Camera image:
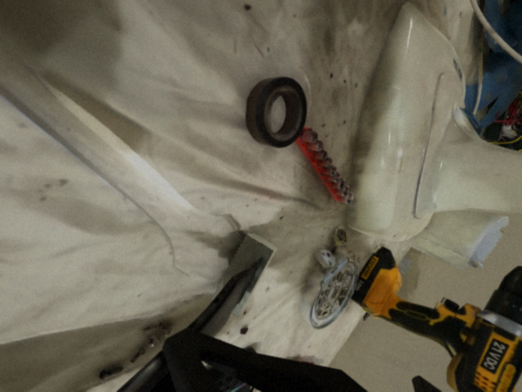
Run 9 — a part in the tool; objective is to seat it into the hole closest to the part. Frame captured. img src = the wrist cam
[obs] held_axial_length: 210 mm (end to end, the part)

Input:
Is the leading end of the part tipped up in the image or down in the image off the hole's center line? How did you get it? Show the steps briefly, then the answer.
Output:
Leading end at (247, 282)
50 mm back along its center line: (216, 312)
If it were straight, that would be at (226, 302)
The difference has a component of 11.4 px down in the image
At about 1.7 px/mm, that's 11.4 / 1.7 = 6.7 mm
Its back end leans asin(6.7 / 50) = 8° that way, so its leading end points up in the image
So: Up

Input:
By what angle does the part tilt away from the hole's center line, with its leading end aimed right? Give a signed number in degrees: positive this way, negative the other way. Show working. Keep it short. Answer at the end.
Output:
Leading end at (247, 282)
50 mm back along its center line: (216, 312)
If it were straight, that would be at (226, 302)
The difference has a component of 10.5 px left
At about 1.53 px/mm, that's 10.5 / 1.53 = 6.9 mm
Its back end leans asin(6.9 / 50) = 8° that way, so its leading end points right
So: 8
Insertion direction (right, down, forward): [0.20, 0.12, 0.97]
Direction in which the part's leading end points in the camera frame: [0.33, -0.02, 0.94]
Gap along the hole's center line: 8.0 mm
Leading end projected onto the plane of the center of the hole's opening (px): (249, 280)
